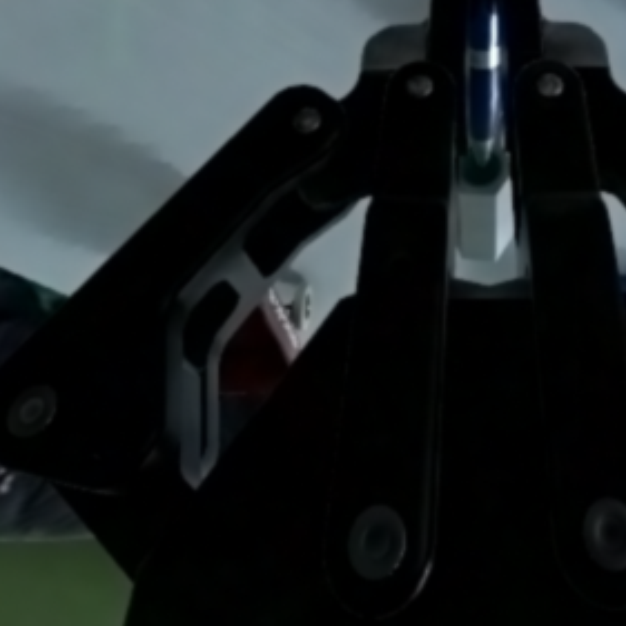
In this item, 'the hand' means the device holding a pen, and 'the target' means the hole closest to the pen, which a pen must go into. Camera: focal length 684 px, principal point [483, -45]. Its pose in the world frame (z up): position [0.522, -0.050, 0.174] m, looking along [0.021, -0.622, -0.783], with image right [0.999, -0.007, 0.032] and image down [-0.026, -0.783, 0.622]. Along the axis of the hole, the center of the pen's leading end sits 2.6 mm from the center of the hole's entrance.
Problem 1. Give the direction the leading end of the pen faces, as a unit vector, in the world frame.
[-0.01, -1.00, 0.00]
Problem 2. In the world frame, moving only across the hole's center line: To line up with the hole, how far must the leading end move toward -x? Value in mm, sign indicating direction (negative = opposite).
1
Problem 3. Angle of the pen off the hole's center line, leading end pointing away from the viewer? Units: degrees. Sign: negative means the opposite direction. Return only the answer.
0
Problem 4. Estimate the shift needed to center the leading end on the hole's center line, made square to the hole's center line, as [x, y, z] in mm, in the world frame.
[-0.7, 0.0, -0.6]
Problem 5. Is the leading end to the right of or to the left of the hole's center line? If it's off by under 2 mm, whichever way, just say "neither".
neither
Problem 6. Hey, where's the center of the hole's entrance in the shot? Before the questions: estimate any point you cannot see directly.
[479, 166]
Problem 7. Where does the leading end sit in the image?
[482, 162]
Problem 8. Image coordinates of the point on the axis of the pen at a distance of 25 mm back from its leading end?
[482, 106]
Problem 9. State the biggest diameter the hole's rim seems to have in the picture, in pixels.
41
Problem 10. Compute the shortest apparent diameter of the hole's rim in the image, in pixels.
36
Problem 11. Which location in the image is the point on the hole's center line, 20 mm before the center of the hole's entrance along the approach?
[479, 122]
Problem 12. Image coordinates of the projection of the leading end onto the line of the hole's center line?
[479, 161]
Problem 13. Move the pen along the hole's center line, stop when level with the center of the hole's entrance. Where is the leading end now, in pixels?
[482, 168]
